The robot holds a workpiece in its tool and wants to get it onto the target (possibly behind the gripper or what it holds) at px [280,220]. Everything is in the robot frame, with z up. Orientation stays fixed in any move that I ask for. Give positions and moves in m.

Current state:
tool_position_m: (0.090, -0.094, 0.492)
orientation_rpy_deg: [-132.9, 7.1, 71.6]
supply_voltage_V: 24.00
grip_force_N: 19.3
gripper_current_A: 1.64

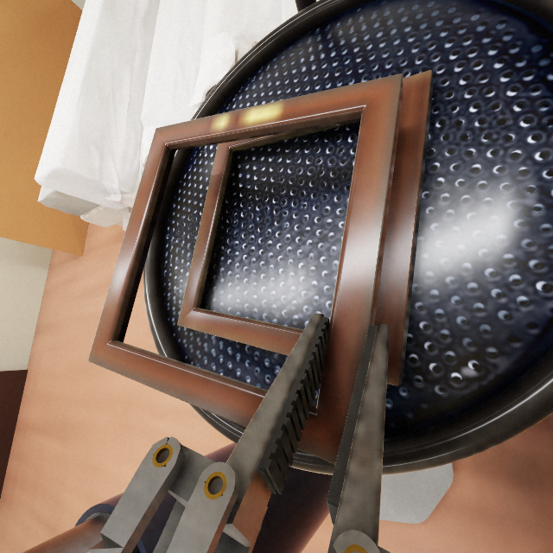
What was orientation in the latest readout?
[-132.9, 7.1, 71.6]

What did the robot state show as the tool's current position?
(0.090, -0.094, 0.492)

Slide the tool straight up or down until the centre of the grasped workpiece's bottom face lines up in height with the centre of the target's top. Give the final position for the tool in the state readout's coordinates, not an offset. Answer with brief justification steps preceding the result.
Now at (0.090, -0.094, 0.492)
Move by (0.000, 0.000, -0.032)
x: 0.090 + 0.000 = 0.090
y: -0.094 + 0.000 = -0.094
z: 0.492 - 0.032 = 0.460
So: (0.090, -0.094, 0.460)
